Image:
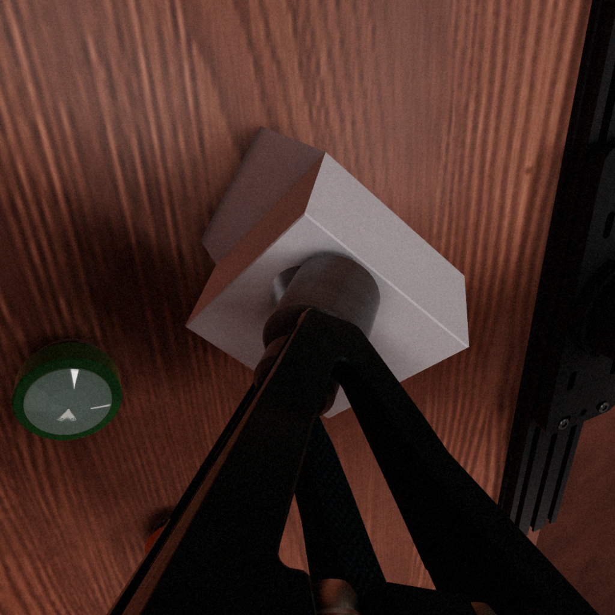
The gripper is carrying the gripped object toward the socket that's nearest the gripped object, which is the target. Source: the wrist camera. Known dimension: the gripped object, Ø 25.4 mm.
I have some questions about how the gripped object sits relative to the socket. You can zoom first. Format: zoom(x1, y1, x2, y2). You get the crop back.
zoom(200, 170, 440, 410)
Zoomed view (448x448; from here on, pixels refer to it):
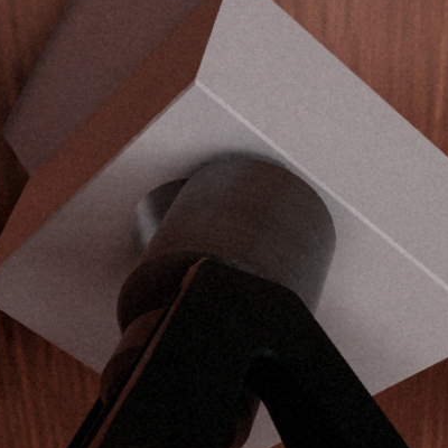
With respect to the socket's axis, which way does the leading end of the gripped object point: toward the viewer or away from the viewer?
away
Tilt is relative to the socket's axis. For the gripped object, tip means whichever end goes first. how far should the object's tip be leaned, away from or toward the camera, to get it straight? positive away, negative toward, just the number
-7°
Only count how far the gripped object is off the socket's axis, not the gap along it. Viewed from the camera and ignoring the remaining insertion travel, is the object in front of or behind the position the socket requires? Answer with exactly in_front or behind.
in_front
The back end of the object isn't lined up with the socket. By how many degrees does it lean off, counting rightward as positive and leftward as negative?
-7°
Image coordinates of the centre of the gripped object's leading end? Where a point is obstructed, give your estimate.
(253, 230)
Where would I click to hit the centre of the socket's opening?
(209, 241)
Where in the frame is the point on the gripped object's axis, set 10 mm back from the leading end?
(237, 267)
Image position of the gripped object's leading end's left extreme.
(175, 205)
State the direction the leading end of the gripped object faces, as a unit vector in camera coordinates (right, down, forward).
[0.28, -0.55, 0.78]
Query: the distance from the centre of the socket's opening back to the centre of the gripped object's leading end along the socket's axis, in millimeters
5.8 mm
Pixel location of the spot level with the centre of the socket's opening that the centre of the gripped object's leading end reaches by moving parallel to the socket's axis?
(259, 206)
